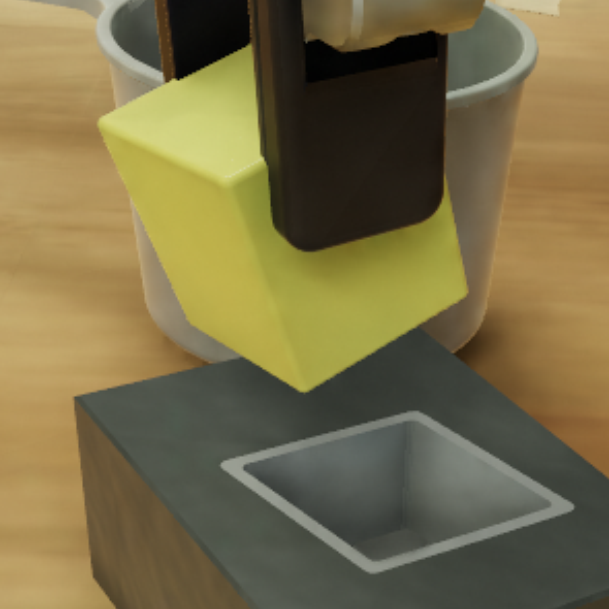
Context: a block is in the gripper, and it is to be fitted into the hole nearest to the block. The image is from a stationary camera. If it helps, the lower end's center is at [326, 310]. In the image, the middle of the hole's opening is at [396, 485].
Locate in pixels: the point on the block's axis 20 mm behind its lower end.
[285, 190]
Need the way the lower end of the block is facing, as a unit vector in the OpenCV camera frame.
[0.21, 0.62, 0.76]
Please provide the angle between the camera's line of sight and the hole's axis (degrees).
57°
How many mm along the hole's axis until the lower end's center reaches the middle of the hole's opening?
20.0 mm
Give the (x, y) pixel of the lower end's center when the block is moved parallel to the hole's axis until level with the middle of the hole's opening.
[324, 432]
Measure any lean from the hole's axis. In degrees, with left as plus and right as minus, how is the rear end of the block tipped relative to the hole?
+16°
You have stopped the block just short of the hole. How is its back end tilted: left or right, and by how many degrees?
Left, 16°
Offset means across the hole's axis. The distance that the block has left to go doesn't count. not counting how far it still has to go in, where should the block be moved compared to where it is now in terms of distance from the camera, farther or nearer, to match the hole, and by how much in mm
nearer, 13.7 mm
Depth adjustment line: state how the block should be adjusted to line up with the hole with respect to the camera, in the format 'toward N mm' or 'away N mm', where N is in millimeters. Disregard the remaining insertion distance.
toward 13.7 mm
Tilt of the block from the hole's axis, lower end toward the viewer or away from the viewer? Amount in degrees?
Away, 11°
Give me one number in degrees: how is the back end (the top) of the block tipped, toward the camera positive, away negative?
+11°
